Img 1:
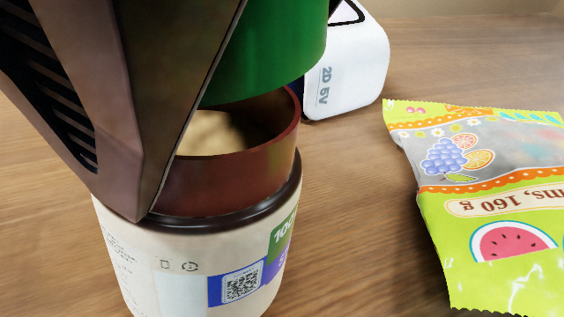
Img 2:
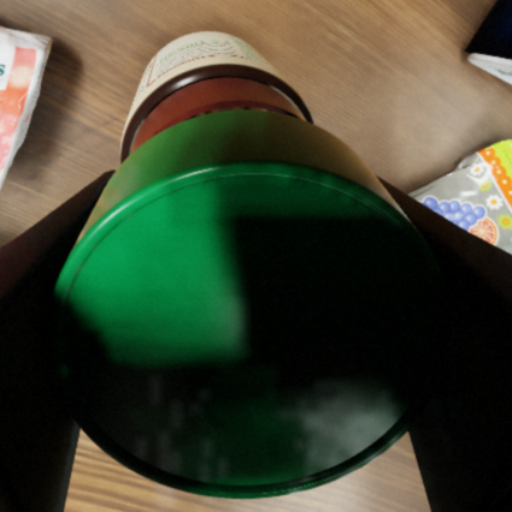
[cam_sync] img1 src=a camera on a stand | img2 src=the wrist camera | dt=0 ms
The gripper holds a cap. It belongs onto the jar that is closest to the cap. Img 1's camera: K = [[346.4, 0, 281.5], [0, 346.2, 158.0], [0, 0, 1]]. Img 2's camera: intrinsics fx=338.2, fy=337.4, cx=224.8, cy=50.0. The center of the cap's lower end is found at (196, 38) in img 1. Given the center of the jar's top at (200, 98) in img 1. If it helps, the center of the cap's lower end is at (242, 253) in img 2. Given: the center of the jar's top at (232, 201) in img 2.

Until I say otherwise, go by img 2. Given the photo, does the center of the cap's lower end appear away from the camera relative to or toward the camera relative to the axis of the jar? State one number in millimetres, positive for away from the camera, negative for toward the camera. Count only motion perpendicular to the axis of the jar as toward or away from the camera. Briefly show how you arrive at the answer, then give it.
Img 2: leading end at (242, 253), jar at (232, 201)
Img 1: leading end at (196, 38), jar at (200, 98)
Let g be the gap along the axis, d the offset away from img 2's camera, and s the offset to the right in img 2
s ≈ -0.5 mm
In img 2 it looks 10.7 mm out along the axis: 0.63 g + 0.78 d = 10.7
In img 1 it looks 15.4 mm out along the axis: 0.89 g - 0.22 d + 0.41 s = 15.4
Solving: g = 17.4 mm, d = -0.4 mm
Answer: -0.4
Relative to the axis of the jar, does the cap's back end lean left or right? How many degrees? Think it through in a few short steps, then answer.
Leading end at (242, 253)
20 mm back along its center line: (250, 347)
If it were straight, that would be at (265, 351)
The difference has a component of 13.1 px left
At about 6.13 px/mm, that's 13.1 / 6.13 = 2.1 mm
Its back end leans asin(2.1 / 20) = 6° that way, so its leading end points right
Answer: Left, 6°
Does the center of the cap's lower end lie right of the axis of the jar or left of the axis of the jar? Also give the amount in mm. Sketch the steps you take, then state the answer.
Leading end at (242, 253), jar at (232, 201)
Gap along the axis ≈ 17.5 mm
Pushed straight on, it lands at (230, 200)
Its miss has a component of 2.0 px left
Scale that way ≈ 3.69 px/mm
Offset = 2.0 / 3.69 = 0.5 mm
Answer: Left, 0.5 mm
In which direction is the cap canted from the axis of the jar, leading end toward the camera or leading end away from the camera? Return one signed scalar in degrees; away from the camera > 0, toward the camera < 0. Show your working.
Leading end at (242, 253)
20 mm back along its center line: (250, 347)
If it were straight, that would be at (265, 351)
The difference has a component of 7.5 px toward the camera
At about 4.44 px/mm, that's 7.5 / 4.44 = 1.7 mm
Its back end leans asin(1.7 / 20) = 5° that way, so its leading end points away from the camera
Answer: +5
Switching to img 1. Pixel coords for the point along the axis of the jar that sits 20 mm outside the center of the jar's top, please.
(198, 28)
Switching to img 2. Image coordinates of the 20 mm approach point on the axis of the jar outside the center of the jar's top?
(247, 263)
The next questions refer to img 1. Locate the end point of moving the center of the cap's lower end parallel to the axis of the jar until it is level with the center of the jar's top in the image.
(198, 98)
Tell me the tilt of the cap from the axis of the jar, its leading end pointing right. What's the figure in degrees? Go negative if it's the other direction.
+7
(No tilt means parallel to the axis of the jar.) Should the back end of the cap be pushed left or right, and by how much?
Right, 7°
